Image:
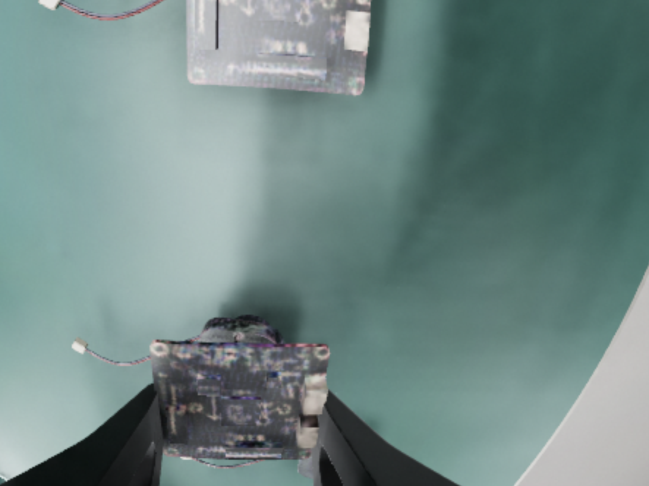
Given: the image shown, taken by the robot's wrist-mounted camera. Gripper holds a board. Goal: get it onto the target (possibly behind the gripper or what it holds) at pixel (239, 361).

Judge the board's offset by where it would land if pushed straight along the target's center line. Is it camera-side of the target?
Yes.

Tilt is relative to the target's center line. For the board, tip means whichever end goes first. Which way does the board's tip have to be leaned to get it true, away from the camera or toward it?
Toward

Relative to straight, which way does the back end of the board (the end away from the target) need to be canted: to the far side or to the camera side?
Far side

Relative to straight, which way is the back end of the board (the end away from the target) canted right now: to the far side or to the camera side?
Camera side

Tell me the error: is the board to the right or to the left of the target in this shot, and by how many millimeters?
To the right, 3.1 millimeters

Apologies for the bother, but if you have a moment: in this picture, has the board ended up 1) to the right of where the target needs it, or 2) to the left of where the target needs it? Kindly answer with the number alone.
1

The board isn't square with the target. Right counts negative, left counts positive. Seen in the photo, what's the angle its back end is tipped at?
-10.6°
